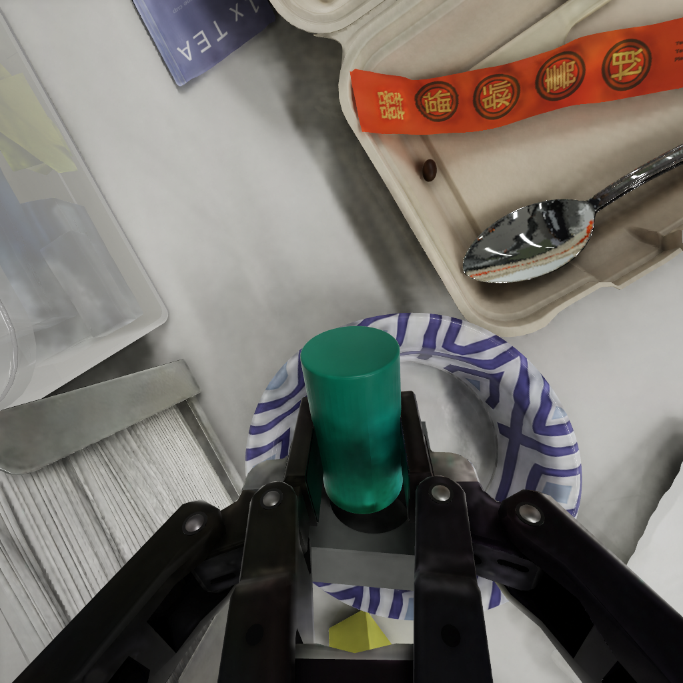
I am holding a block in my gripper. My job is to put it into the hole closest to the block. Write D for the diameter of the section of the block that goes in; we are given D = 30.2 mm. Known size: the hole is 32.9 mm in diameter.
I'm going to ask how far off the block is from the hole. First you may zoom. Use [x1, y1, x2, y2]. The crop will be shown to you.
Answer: [190, 240, 500, 550]
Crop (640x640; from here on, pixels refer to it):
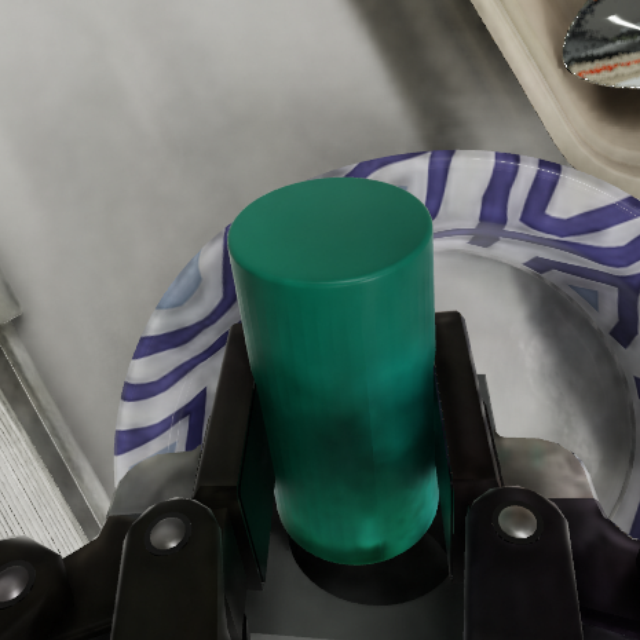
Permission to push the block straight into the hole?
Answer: Not yet. Tilt the block's back end 4 degrees to the right and 6 degrees further from the camera, pivoting on its leading end. Move the block 3 mm to the right. Then guide it straight in.
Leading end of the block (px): (357, 492)
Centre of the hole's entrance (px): (373, 528)
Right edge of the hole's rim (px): (460, 533)
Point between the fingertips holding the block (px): (348, 356)
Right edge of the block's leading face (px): (438, 493)
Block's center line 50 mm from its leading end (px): (336, 273)
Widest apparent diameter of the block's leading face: 162 px
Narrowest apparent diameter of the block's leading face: 135 px
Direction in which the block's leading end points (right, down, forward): [0.09, 0.86, 0.50]
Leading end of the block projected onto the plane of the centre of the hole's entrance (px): (356, 530)
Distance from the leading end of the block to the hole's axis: 3 mm
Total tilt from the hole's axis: 7 degrees
